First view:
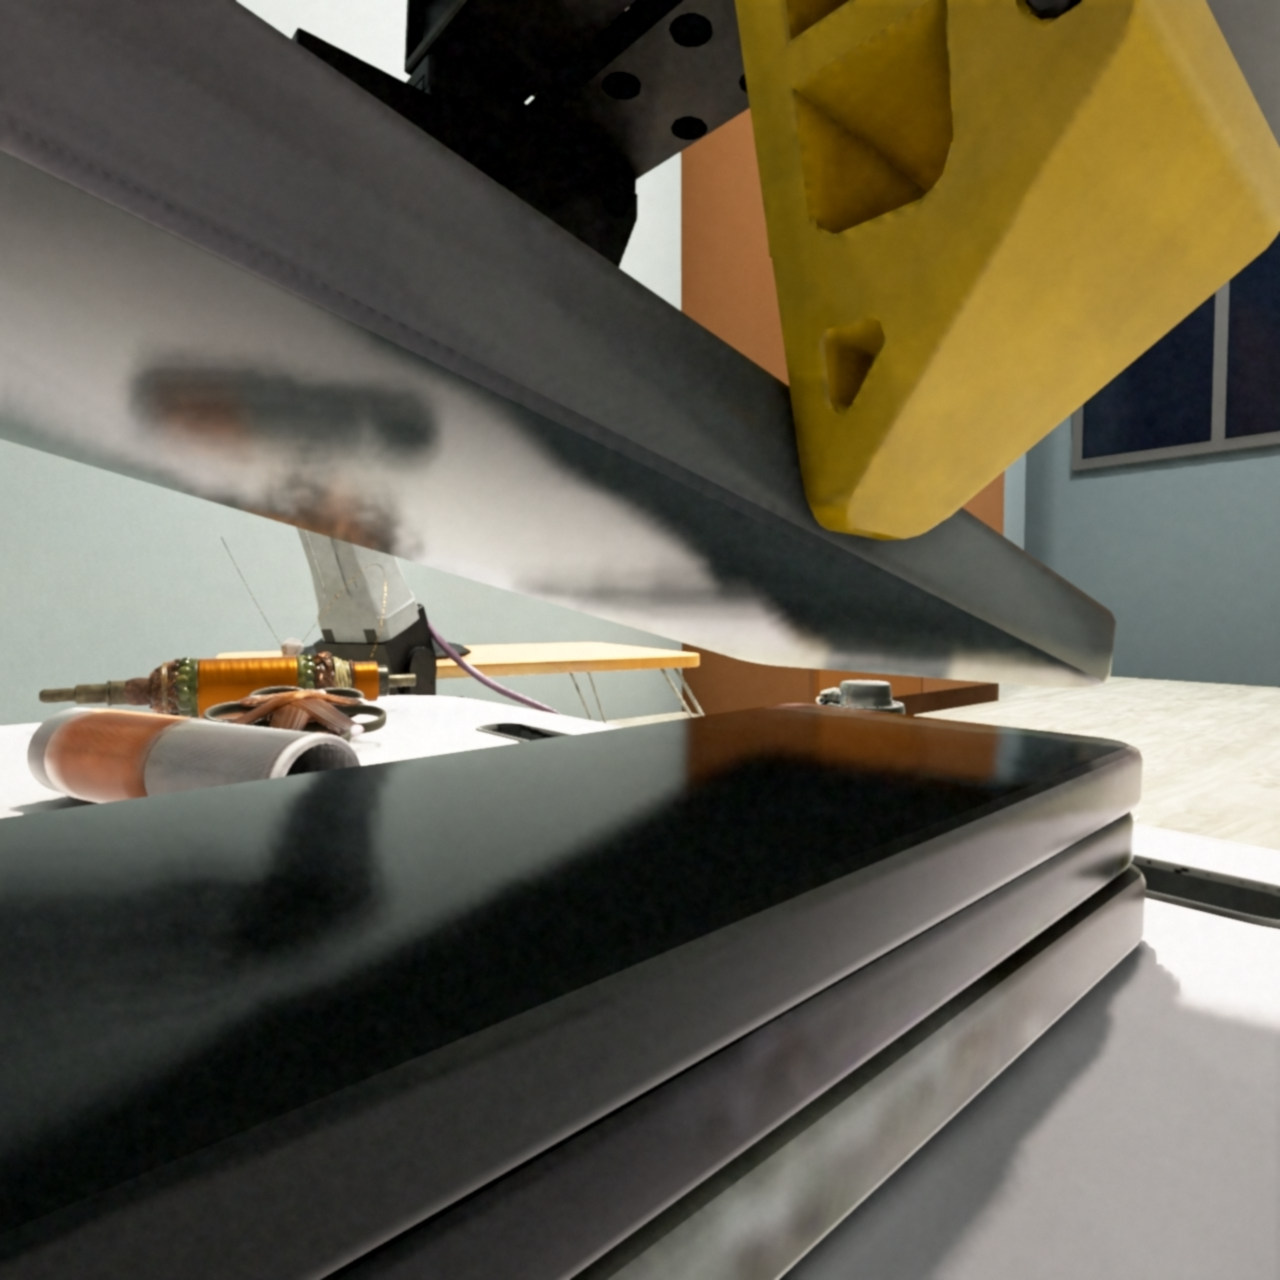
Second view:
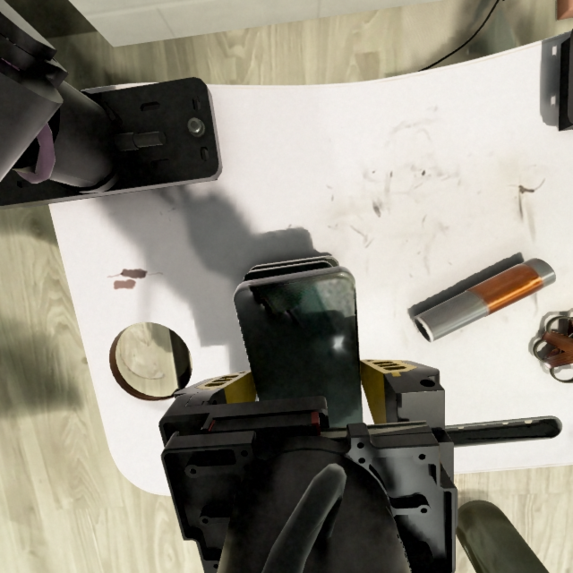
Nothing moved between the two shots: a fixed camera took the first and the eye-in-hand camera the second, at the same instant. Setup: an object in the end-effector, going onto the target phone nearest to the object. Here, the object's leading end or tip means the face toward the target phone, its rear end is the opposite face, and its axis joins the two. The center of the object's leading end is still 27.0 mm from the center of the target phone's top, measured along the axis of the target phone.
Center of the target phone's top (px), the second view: [301, 360]
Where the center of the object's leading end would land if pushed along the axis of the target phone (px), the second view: [305, 354]
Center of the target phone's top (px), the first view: [650, 779]
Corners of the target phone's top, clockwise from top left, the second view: [241, 274], [333, 259], [356, 440], [273, 449]
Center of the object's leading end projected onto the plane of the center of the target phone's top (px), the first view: [602, 780]
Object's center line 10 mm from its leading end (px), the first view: [615, 495]
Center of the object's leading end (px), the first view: [601, 570]
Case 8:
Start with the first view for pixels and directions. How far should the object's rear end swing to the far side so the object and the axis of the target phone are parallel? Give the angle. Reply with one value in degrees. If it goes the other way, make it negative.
-9
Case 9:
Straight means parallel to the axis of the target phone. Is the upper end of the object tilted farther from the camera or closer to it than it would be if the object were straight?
farther
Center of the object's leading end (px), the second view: [306, 369]
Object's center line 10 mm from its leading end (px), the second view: [307, 379]
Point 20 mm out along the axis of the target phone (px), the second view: [301, 372]
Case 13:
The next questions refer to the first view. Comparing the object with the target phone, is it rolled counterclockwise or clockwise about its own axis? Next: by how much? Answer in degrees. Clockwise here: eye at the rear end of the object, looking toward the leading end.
Clockwise, 1°
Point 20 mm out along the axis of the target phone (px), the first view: [650, 625]
